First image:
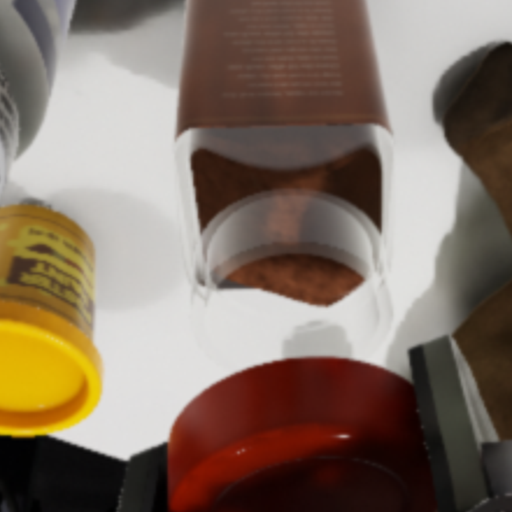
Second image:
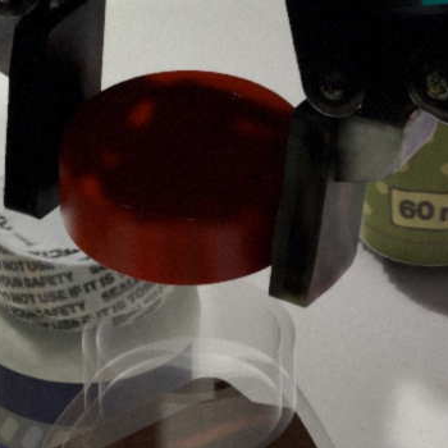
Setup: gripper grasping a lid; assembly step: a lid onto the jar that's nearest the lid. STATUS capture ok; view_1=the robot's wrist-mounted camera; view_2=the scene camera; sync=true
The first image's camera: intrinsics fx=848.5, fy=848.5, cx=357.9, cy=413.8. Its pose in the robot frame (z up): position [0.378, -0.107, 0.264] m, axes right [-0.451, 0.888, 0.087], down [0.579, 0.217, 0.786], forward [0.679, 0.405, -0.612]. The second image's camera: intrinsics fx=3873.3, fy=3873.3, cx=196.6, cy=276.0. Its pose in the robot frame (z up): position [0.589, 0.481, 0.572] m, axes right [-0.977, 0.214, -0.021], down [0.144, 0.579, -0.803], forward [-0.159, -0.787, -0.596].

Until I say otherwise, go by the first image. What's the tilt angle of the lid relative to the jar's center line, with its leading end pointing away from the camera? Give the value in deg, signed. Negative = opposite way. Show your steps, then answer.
Leading end at (302,443)
10 mm back along its center line: (309,493)
If it were straight, that would be at (305,493)
The difference has a component of 0.5 px further from the camera
At about 3.39 px/mm, that's 0.5 / 3.39 = 0.1 mm
Its tail end leans asin(0.1 / 10) = 1° that way, so its leading end points nearer to the camera
=> -1

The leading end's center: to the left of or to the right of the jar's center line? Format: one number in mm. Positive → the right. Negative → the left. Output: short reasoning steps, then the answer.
Leading end at (302,443), jar at (293,321)
Gap along the axis ≈ 28.6 mm
Pushed straight on, it lands at (295,320)
Its miss has a component of 2.3 px to the right
Scale that way ≈ 5.34 px/mm
Offset = 2.3 / 5.34 = 0.4 mm
=> 0.4

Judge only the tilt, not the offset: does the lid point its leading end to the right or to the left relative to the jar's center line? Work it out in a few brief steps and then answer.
Leading end at (302,443)
10 mm back along its center line: (309,493)
If it were straight, that would be at (305,493)
The difference has a component of 3.4 px to the right
At about 6.26 px/mm, that's 3.4 / 6.26 = 0.5 mm
Its tail end leans asin(0.5 / 10) = 3° that way, so its leading end points to the left
=> Left
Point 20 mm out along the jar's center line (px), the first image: (297,404)
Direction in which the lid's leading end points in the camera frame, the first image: [-0.14, -0.79, 0.60]
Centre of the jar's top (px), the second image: (188,335)
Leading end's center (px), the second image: (187,205)
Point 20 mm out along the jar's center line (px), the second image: (186,244)
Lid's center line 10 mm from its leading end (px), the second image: (187,160)
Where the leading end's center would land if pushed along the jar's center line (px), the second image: (190,335)
